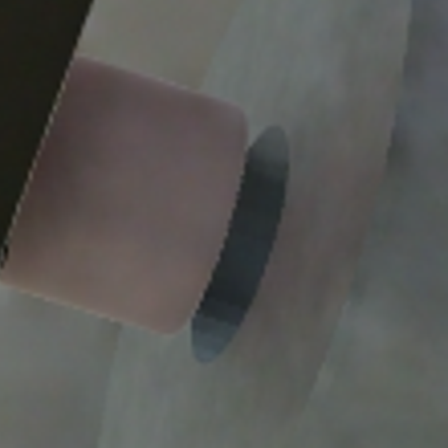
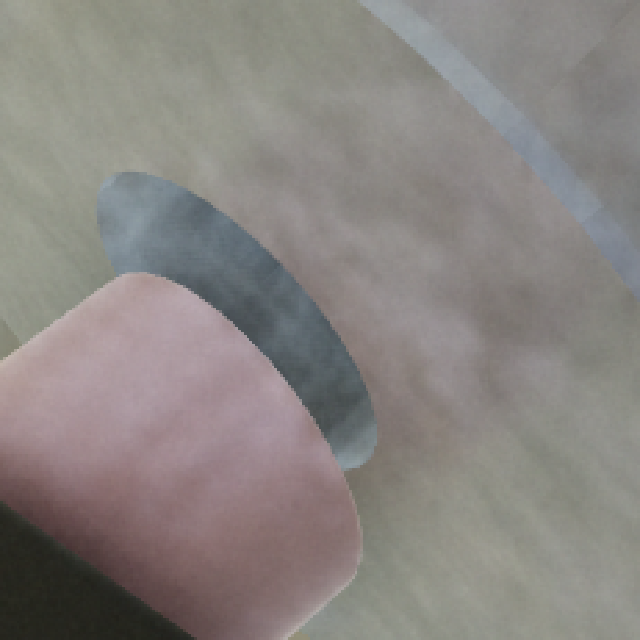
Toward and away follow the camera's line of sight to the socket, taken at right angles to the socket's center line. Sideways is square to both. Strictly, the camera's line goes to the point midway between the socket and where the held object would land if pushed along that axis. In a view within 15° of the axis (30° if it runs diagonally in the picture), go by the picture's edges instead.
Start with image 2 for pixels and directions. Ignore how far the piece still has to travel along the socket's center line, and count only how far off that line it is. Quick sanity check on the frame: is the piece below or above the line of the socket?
Below
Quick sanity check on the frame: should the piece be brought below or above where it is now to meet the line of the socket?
Above
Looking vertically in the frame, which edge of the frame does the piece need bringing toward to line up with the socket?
The top edge
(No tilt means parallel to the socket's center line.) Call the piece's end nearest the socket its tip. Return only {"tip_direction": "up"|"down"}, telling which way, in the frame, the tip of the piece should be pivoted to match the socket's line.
{"tip_direction": "up"}
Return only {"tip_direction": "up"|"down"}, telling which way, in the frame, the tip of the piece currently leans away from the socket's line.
{"tip_direction": "down"}
